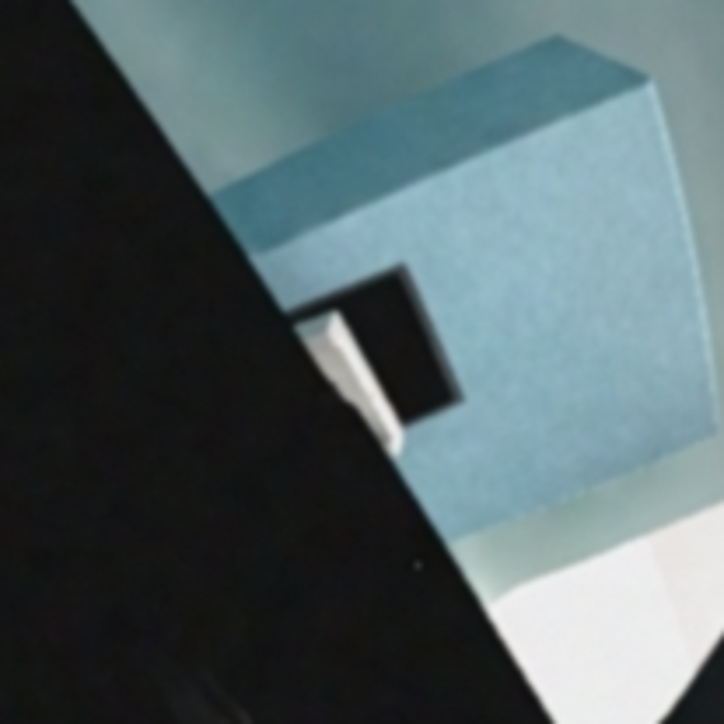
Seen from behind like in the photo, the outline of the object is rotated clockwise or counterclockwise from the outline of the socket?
counterclockwise

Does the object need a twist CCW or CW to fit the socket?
It needs a 3.7° twist CW.

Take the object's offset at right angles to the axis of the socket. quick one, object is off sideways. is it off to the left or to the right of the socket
to the left

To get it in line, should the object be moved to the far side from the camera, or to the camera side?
To the far side from the camera, 1.3 mm.

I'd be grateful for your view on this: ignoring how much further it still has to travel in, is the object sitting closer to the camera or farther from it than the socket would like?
closer

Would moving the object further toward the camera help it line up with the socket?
No

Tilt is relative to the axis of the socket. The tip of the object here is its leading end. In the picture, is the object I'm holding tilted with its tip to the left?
No

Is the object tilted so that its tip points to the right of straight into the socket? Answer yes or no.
yes
